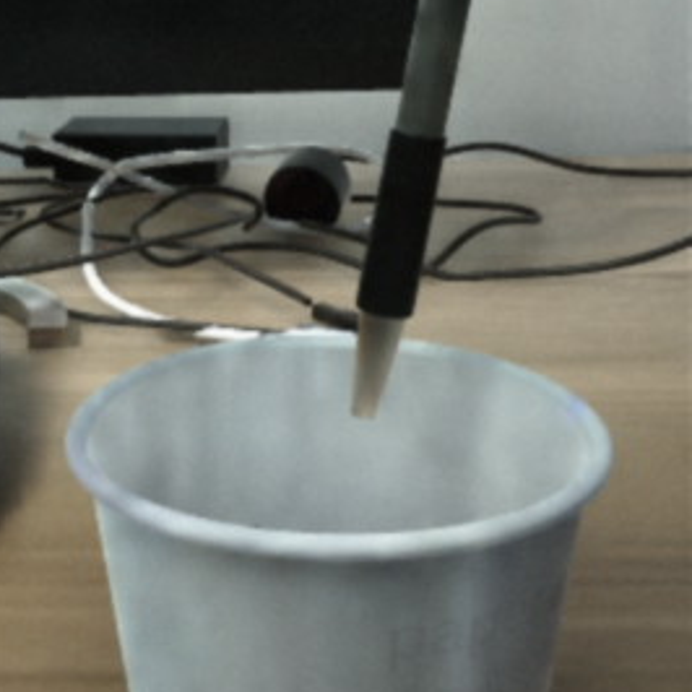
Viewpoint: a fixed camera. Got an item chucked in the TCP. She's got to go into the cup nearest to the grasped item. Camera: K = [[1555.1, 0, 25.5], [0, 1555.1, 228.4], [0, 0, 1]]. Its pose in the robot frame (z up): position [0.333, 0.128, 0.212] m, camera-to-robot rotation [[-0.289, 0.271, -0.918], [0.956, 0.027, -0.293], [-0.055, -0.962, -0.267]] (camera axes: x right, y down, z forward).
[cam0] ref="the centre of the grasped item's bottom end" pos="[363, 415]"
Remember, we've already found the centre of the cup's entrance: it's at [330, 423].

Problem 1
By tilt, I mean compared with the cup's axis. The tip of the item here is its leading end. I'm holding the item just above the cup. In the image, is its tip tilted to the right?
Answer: No
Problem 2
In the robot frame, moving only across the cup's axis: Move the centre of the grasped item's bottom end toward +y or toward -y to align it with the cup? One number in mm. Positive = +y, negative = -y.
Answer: -5
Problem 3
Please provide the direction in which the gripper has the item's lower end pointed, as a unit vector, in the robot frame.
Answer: [0.08, -0.17, -0.98]
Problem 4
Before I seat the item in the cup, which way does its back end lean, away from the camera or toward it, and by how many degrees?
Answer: Away from the camera, by 4 degrees.
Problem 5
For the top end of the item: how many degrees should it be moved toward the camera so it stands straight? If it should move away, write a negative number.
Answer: +4°
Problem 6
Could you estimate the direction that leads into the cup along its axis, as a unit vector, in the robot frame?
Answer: [0.00, 0.00, -1.00]
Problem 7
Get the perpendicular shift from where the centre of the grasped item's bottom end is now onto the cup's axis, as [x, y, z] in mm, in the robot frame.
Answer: [1.7, -5.2, 0.0]
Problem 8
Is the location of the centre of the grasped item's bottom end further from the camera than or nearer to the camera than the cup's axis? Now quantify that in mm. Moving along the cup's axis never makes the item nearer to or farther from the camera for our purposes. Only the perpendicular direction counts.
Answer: 1 mm further
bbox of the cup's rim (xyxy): [84, 339, 590, 533]
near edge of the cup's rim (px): [327, 536]
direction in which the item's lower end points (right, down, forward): [-0.13, 0.96, 0.24]
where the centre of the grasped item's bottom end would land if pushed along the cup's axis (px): [363, 421]
